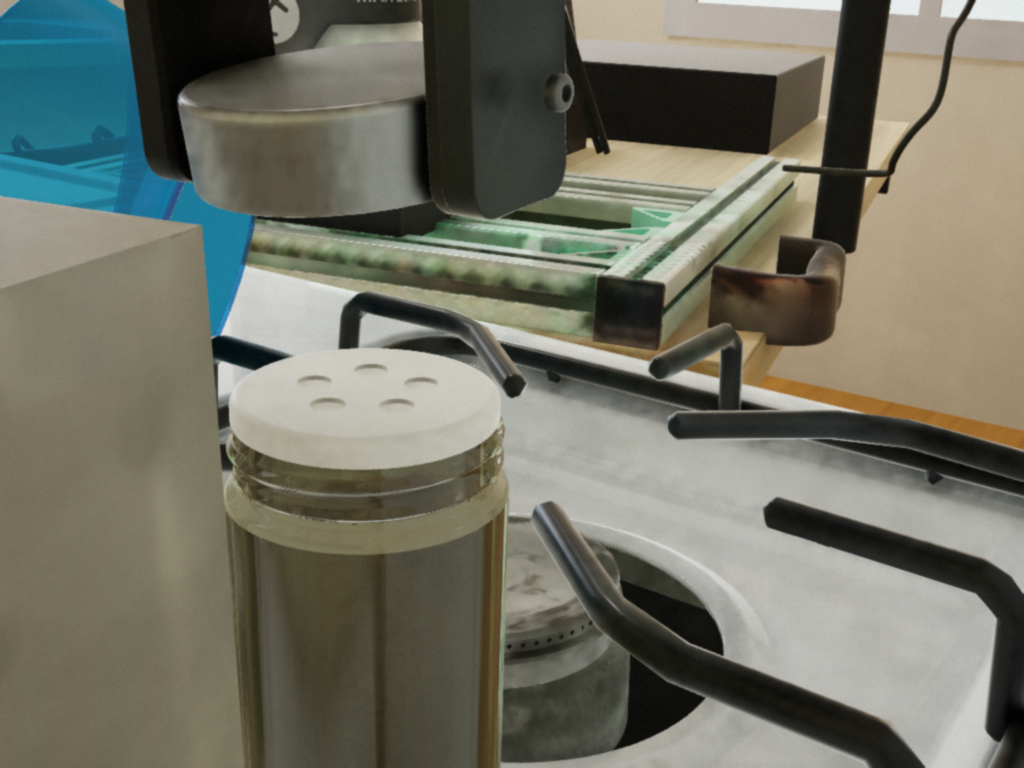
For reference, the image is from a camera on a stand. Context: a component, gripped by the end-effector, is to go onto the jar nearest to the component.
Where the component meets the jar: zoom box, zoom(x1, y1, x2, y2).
zoom(40, 10, 640, 610)
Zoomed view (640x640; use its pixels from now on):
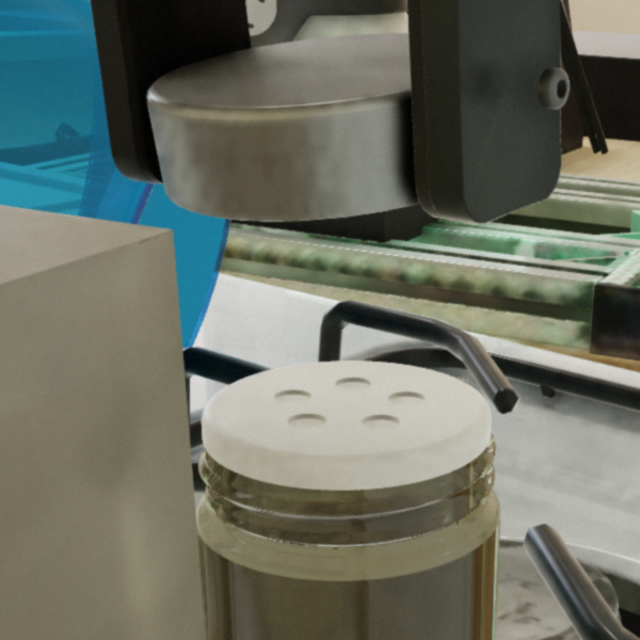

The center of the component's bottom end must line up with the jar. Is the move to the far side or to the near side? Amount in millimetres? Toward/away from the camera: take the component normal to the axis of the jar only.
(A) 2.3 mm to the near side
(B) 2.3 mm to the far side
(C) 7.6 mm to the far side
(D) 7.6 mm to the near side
A

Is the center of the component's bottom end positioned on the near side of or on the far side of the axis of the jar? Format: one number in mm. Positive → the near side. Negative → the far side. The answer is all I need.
-2.3

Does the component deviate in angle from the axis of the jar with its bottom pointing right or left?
Right

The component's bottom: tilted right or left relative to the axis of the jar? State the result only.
Right

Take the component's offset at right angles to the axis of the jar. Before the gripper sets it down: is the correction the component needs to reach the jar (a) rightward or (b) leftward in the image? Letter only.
a

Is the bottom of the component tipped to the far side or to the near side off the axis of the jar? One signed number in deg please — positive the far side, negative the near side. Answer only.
5.0

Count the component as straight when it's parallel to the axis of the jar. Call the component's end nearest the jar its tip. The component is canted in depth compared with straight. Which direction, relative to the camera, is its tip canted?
Away from the camera

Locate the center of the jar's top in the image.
[348, 403]

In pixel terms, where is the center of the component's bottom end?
[339, 168]

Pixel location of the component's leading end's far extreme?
[337, 128]

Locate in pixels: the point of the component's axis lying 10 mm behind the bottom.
[328, 91]

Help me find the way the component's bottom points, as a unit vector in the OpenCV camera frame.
[0.08, 0.90, 0.44]

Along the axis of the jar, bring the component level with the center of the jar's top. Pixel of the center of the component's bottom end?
[342, 397]

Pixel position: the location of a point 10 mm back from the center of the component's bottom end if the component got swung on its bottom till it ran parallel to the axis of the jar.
[338, 89]
